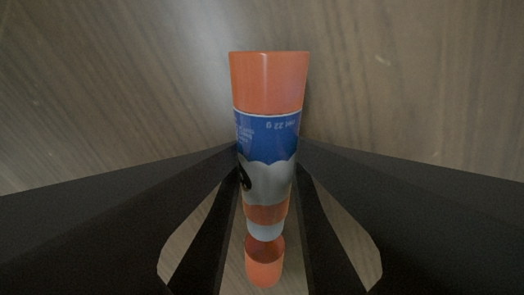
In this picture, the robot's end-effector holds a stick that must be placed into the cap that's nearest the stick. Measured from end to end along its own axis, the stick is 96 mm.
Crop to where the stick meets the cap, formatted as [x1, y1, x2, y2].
[100, 15, 380, 295]
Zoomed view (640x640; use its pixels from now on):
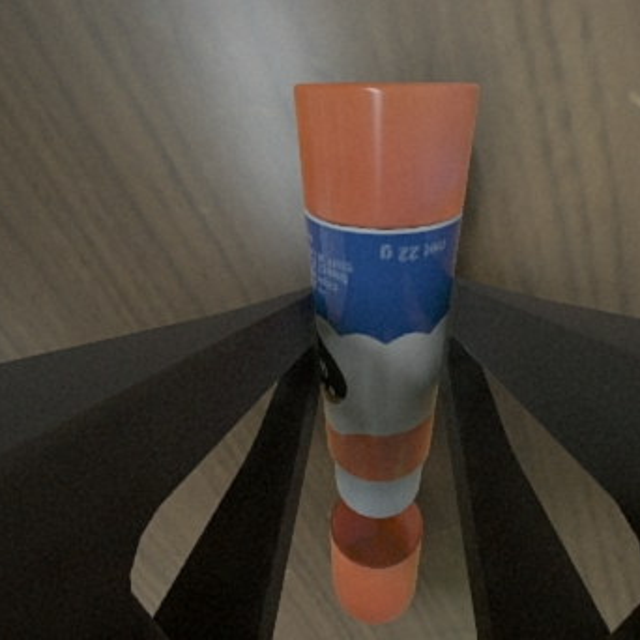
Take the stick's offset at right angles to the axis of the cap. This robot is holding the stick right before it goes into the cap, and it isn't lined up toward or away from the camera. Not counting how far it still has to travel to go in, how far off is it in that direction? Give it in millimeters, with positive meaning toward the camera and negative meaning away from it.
-3.4 mm
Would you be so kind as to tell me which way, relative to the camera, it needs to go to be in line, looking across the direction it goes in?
Toward the camera
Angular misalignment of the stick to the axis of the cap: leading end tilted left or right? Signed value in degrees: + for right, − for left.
0
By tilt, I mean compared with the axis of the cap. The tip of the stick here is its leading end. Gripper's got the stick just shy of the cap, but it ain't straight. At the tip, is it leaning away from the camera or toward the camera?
Away
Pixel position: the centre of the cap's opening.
(376, 519)
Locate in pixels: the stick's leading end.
(377, 474)
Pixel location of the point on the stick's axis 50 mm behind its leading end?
(380, 337)
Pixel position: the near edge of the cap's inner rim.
(374, 565)
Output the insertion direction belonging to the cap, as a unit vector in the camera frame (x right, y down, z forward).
[-0.02, 0.94, 0.35]
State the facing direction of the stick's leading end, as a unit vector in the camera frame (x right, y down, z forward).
[0.00, 0.85, 0.53]
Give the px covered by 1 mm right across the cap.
3.4
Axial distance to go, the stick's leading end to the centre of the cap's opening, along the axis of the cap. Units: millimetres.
13.9 mm
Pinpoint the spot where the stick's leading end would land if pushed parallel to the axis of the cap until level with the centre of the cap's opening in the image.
(376, 509)
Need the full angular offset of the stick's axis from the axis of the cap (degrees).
11°
